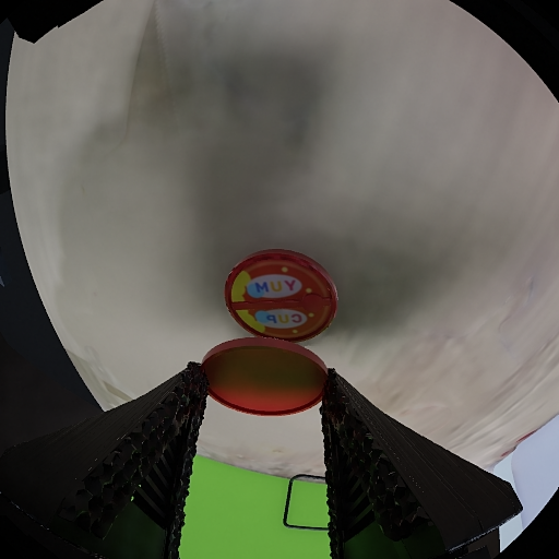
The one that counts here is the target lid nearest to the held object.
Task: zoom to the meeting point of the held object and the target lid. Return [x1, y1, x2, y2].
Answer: [150, 200, 380, 430]
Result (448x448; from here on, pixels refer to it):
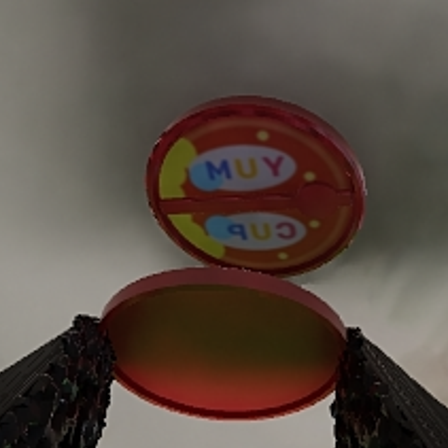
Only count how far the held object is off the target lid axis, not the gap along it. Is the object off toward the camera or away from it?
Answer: away
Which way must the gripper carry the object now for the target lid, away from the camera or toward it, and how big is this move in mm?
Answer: Toward the camera, 13.8 mm.
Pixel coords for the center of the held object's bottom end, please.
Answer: (222, 348)
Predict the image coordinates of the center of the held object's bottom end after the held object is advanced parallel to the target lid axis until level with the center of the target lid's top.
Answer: (245, 248)
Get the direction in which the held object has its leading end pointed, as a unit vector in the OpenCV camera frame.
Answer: [0.04, -0.56, 0.83]
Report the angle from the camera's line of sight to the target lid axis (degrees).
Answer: 41
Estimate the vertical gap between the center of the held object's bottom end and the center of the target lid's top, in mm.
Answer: 29.0
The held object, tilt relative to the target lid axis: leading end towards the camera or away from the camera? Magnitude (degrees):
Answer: 1° away
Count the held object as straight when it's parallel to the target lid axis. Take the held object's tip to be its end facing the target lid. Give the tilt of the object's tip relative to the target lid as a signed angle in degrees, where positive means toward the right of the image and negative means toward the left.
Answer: -6°
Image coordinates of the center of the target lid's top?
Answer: (252, 205)
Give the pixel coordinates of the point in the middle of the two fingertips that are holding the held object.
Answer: (222, 351)
